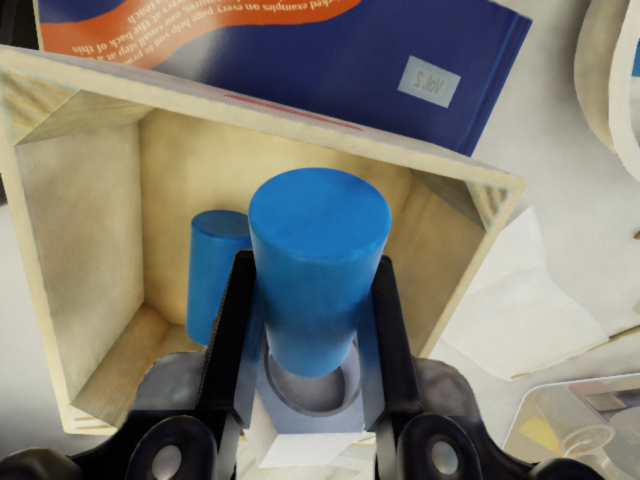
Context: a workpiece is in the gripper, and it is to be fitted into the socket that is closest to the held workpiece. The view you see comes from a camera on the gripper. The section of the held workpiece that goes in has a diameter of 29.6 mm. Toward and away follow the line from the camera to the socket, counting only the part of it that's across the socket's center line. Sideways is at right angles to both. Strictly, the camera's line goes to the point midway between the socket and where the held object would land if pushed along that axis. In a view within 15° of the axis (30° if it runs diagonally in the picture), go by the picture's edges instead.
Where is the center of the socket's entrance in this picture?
(315, 359)

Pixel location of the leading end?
(309, 335)

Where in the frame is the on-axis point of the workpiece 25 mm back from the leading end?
(313, 297)

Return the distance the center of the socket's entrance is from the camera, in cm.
11.4 cm

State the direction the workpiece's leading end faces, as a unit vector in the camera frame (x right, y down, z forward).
[-0.06, 0.69, 0.72]

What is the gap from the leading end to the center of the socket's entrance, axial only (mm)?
7.8

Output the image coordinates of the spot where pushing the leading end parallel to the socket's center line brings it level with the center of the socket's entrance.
(304, 345)

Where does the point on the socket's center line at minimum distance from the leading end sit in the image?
(321, 349)

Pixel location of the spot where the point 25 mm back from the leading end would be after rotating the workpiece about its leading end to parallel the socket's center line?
(329, 292)

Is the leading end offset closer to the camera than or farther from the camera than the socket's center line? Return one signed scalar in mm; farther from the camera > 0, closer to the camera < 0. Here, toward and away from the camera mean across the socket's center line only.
2.6

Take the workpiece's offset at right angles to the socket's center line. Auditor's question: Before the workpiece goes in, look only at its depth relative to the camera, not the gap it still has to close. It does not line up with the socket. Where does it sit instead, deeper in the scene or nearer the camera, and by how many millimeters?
Deeper in the scene, 2.6 mm

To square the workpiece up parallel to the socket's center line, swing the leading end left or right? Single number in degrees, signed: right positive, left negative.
-8.5

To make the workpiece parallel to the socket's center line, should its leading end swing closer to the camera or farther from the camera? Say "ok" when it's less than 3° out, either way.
Closer

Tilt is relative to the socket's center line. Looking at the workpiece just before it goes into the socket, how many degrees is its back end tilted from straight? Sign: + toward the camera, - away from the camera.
+9.4°

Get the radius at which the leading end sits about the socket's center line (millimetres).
6.4
